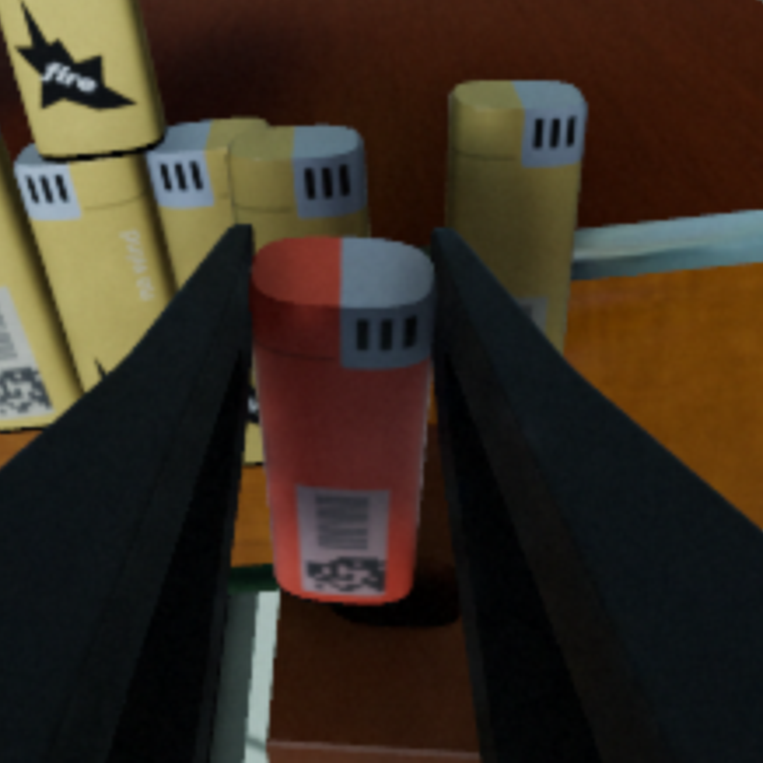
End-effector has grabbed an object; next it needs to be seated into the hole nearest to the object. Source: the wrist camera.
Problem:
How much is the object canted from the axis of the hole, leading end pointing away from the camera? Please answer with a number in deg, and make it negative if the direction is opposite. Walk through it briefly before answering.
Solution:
Leading end at [343, 568]
50 mm back along its center line: [342, 407]
If it were straight, that would be at [336, 353]
The difference has a component of 50.0 px closer to the camera
At about 5.62 px/mm, that's 50.0 / 5.62 = 8.9 mm
Its back end leans asin(8.9 / 50) = 10° that way, so its leading end points farther from the camera
Answer: 10

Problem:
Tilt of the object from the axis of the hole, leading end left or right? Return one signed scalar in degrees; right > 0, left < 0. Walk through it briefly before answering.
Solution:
Leading end at [343, 568]
50 mm back along its center line: [342, 407]
If it were straight, that would be at [336, 353]
The difference has a component of 7.3 px right
At about 6.48 px/mm, that's 7.3 / 6.48 = 1.1 mm
Its back end leans asin(1.1 / 50) = 1° that way, so its leading end points left
Answer: -1

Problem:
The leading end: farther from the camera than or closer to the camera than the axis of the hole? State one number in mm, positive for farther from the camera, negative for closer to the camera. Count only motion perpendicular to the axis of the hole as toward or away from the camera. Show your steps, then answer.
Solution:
Leading end at [343, 568], hole at [395, 588]
Gap along the axis ≈ 10.0 mm
Pushed straight in, it lands at [345, 605]
Its miss has a component of 18.6 px closer to the camera
Scale that way ≈ 6.12 px/mm
Offset = 18.6 / 6.12 = 3.0 mm
Answer: -3.0
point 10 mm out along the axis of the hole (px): [394, 551]
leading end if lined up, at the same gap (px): [394, 551]
